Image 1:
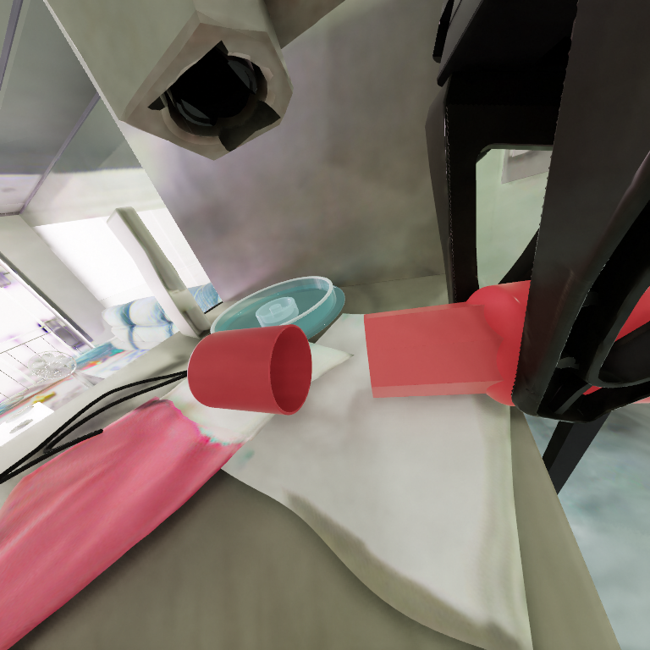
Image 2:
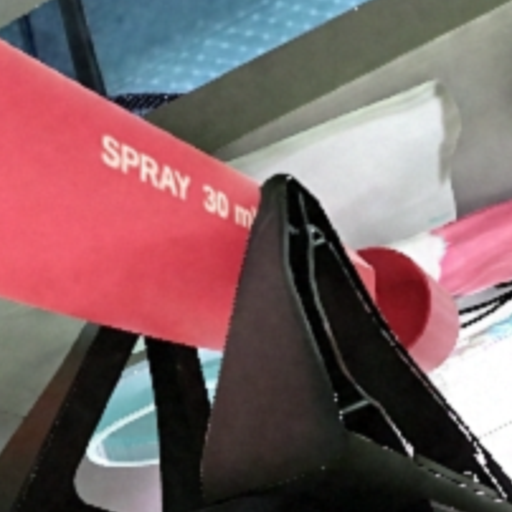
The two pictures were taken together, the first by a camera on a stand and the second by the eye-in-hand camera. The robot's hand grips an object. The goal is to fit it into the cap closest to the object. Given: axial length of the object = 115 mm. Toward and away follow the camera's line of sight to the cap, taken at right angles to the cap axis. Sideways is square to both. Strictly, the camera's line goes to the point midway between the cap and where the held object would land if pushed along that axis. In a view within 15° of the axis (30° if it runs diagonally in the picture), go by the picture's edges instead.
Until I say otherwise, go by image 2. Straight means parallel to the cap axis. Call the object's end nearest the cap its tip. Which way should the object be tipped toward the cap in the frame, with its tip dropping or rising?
dropping
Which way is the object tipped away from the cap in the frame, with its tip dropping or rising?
rising
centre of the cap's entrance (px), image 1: (294, 367)
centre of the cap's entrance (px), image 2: (371, 305)
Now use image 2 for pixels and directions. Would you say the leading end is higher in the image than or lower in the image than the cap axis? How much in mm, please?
lower, 4 mm
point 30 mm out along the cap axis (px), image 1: (373, 367)
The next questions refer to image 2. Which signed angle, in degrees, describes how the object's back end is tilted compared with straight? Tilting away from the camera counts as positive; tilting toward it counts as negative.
+6.1°
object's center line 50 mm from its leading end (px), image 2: (194, 252)
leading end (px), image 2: (326, 299)
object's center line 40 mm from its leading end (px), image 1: (501, 343)
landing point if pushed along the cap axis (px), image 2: (366, 320)
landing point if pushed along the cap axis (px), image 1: (294, 356)
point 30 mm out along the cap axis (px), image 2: (329, 281)
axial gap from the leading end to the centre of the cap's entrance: 28 mm
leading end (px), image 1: (368, 354)
